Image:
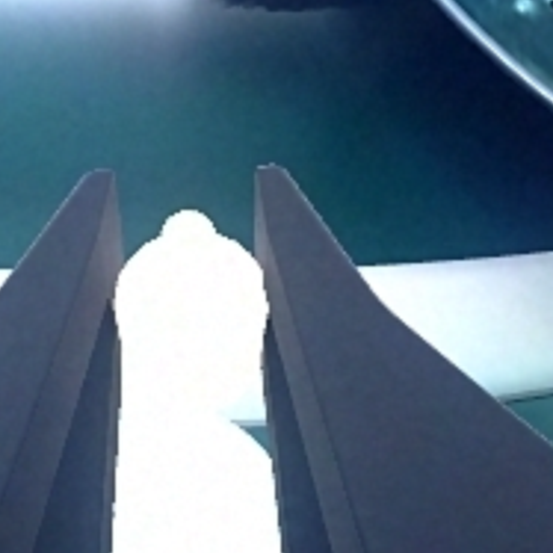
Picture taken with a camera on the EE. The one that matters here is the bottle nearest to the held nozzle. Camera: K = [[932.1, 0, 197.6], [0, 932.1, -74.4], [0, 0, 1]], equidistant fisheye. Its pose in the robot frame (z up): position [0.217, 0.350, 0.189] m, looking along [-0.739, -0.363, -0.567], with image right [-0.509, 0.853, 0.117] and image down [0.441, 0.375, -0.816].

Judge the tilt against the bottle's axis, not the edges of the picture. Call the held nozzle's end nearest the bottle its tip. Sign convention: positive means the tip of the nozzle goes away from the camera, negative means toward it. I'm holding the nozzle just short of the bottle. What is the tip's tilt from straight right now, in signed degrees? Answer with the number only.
13
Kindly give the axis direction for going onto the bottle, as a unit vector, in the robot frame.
[0.00, 0.00, -1.00]
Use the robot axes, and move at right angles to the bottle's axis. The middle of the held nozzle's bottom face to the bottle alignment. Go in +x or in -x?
+x
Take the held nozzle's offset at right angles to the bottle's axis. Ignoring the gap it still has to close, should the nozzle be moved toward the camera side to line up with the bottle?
Yes
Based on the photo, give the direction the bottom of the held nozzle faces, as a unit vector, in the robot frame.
[-0.25, 0.03, -0.97]
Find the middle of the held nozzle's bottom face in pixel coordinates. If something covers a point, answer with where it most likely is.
(193, 348)
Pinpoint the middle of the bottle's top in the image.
(166, 463)
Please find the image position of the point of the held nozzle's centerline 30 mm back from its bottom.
(181, 252)
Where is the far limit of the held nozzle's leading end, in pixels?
(206, 285)
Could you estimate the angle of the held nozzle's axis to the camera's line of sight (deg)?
18°
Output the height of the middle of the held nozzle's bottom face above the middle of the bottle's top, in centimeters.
1.83 cm
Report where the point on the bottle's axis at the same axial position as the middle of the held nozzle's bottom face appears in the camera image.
(180, 407)
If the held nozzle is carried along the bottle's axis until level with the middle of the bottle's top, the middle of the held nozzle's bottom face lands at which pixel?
(178, 409)
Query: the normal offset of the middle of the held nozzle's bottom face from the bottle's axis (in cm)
0.85 cm
